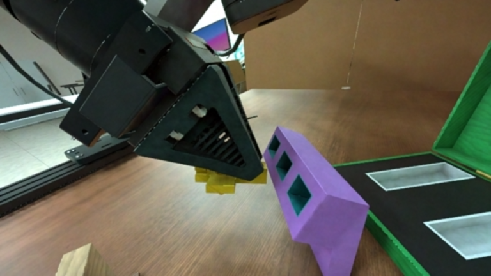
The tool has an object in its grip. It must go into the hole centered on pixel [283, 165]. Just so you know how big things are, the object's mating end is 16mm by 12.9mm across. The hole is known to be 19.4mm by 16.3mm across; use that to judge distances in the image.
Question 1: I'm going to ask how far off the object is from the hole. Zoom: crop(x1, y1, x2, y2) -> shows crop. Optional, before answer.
crop(170, 80, 320, 230)
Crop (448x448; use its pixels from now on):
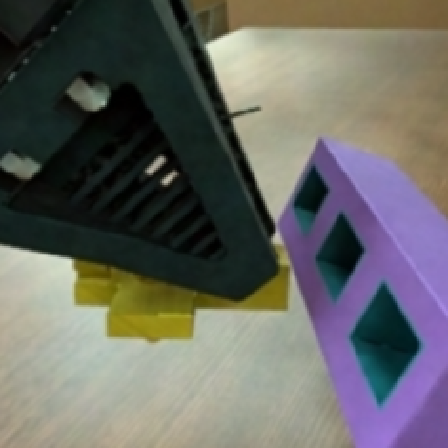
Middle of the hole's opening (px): (338, 254)
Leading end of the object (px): (285, 276)
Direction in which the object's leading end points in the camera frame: [1.00, 0.02, 0.00]
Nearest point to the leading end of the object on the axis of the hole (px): (310, 246)
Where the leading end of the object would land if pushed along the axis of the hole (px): (312, 283)

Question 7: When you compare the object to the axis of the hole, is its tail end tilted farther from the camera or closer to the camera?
Farther

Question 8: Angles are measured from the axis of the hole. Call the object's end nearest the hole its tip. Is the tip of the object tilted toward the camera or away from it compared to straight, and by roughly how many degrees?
Toward the camera, 16°

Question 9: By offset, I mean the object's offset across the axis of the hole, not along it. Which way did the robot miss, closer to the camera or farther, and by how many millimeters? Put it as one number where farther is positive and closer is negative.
+10.3 mm

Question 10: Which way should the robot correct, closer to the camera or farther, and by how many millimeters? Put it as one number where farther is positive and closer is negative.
-10.3 mm

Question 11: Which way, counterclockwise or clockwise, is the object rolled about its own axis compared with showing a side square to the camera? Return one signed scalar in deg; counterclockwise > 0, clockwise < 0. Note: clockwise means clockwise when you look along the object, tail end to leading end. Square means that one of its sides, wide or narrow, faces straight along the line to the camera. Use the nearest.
-23

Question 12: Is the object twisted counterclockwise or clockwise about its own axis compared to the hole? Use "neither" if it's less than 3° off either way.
Counterclockwise

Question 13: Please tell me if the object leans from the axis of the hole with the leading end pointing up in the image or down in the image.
Up

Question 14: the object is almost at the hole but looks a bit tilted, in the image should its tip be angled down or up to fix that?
its tip should be angled down.

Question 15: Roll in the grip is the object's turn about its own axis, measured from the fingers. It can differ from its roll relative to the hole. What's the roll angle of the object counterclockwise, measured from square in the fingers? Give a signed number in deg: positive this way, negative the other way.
12
